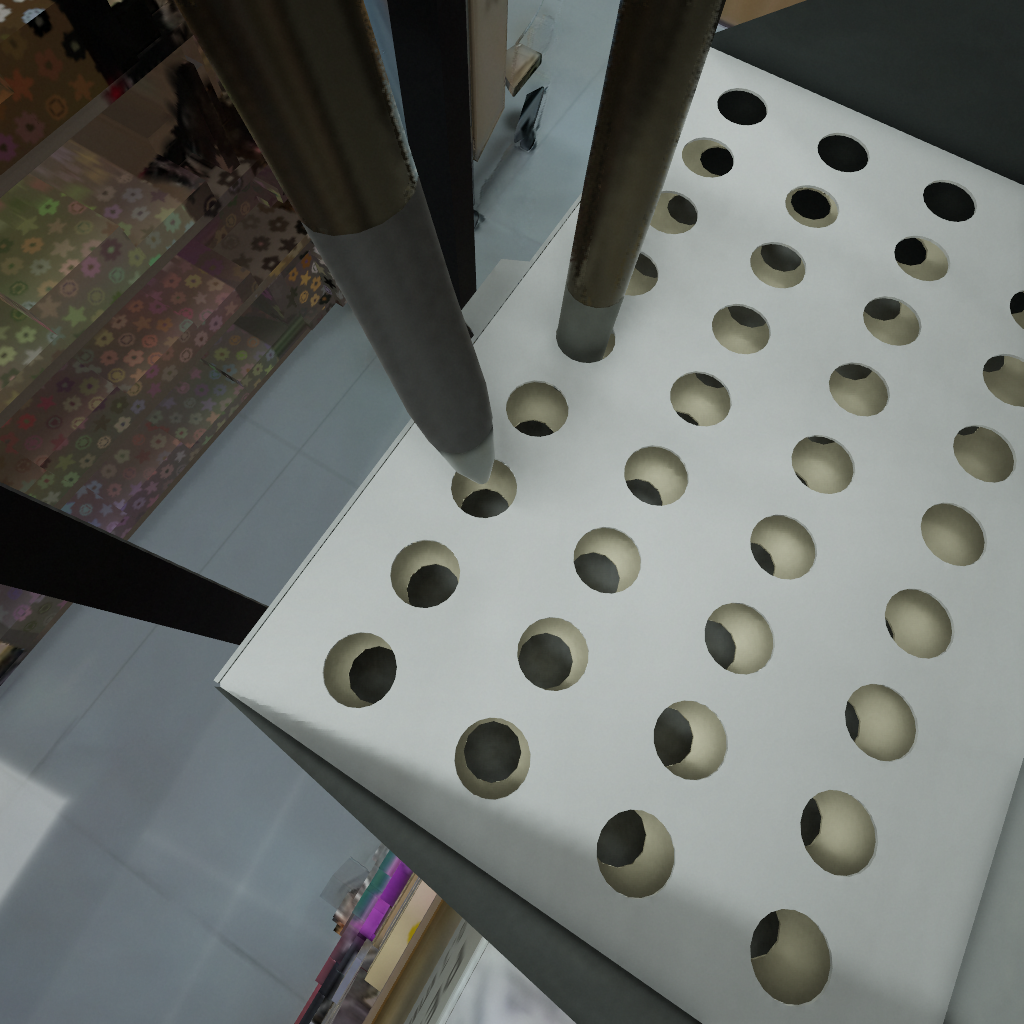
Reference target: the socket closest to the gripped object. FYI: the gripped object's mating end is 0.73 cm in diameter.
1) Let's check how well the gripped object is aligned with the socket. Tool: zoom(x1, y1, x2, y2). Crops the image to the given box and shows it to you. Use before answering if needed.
zoom(340, 340, 580, 580)
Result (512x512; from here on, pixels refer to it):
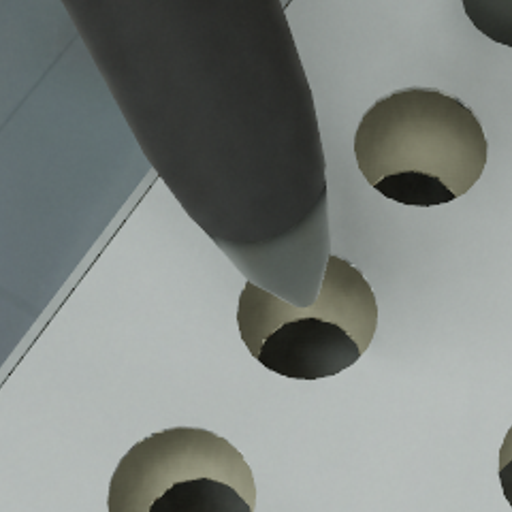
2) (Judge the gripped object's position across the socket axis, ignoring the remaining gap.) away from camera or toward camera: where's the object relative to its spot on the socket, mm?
toward camera, 2.9 mm
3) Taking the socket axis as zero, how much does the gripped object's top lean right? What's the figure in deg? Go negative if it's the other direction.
-11
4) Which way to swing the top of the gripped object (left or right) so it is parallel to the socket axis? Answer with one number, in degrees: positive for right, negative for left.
11
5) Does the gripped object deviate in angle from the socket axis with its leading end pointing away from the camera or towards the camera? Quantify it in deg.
9° towards
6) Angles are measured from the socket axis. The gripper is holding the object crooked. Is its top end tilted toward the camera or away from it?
away
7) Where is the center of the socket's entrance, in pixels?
(307, 312)
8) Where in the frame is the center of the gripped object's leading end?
(303, 294)
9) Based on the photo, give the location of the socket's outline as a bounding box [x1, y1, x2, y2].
[236, 247, 378, 380]
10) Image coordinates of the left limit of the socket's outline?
(236, 315)
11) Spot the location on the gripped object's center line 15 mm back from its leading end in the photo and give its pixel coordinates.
(253, 179)
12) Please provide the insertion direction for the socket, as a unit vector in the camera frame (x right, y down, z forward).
[-0.03, 0.31, 0.95]
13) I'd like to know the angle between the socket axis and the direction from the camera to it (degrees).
21
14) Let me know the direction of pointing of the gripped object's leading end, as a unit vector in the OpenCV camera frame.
[0.17, 0.44, 0.88]
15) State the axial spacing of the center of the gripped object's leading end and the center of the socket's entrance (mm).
11.7
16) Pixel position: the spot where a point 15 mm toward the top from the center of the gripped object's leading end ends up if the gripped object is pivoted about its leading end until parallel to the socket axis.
(300, 207)
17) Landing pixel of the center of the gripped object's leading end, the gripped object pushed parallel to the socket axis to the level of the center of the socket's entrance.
(305, 345)
